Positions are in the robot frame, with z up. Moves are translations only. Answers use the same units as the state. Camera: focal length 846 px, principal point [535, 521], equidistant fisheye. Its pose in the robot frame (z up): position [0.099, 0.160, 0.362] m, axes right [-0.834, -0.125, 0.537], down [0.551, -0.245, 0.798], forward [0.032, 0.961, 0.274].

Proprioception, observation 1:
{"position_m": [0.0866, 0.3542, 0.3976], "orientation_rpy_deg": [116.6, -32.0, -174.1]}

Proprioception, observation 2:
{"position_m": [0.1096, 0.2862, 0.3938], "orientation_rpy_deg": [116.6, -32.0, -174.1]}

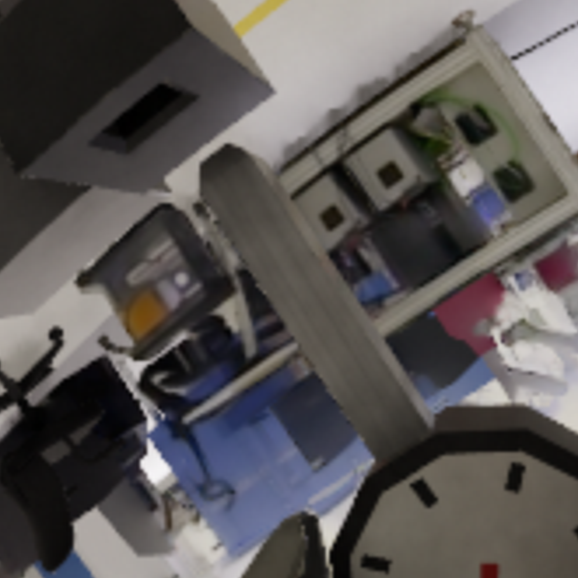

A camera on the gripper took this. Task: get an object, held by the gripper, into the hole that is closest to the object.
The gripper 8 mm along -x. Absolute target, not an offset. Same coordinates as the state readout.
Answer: [0.1016, 0.2862, 0.3938]
